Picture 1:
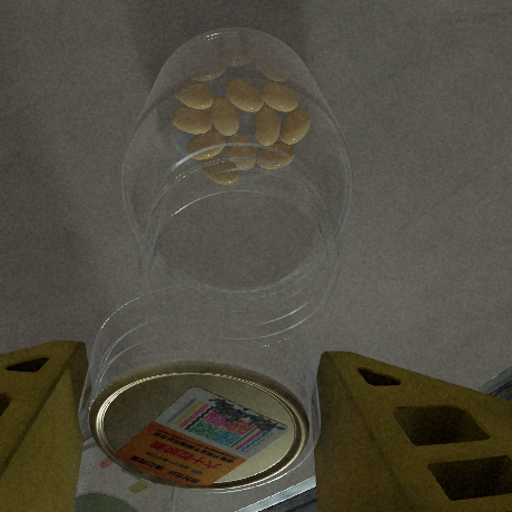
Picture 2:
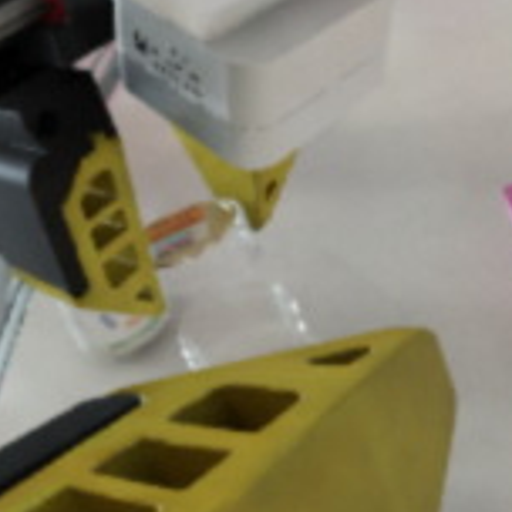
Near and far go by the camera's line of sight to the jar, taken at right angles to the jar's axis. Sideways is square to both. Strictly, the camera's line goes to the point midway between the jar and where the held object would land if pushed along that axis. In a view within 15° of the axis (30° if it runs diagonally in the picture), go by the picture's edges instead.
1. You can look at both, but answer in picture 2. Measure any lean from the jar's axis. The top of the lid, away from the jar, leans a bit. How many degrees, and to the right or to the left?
2° to the left

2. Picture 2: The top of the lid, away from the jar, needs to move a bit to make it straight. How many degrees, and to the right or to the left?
2° to the right

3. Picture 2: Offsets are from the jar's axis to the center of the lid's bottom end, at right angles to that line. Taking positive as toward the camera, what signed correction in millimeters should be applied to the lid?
+18.1 mm

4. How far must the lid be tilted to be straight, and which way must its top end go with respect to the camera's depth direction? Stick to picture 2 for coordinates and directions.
5 degrees, top end toward the camera

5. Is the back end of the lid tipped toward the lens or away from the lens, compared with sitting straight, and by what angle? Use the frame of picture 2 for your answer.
Away from the lens, 5°

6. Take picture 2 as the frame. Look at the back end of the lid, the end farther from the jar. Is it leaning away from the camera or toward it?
Away

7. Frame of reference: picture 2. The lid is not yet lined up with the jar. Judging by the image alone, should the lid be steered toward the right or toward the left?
Toward the right

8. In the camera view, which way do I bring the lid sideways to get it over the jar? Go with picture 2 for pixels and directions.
To the right
